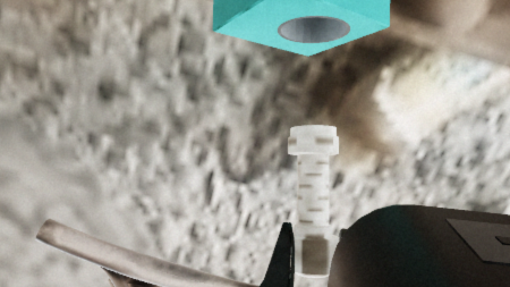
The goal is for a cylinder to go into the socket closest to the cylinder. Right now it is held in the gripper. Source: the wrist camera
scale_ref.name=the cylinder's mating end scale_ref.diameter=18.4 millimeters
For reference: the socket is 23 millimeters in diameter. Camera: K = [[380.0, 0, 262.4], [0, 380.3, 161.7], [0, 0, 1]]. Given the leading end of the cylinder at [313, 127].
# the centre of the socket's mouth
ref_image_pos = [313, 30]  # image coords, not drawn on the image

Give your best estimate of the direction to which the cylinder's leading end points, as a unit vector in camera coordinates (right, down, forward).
[0.01, -1.00, 0.05]

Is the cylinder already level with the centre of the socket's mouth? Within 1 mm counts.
no

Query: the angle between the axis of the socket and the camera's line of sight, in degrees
69 degrees

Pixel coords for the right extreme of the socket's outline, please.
[346, 30]

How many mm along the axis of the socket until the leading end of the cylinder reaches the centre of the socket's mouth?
33 mm

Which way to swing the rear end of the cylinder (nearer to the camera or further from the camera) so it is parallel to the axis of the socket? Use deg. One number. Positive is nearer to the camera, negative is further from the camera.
-1

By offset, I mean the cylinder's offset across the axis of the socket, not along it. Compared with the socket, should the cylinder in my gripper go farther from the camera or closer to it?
It should go closer to the camera.

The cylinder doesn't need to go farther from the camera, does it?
No, it doesn't.

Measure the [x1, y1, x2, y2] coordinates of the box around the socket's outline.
[280, 17, 346, 42]

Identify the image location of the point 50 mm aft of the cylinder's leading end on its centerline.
[312, 262]

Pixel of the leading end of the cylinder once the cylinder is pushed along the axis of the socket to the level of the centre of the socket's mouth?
[315, 38]
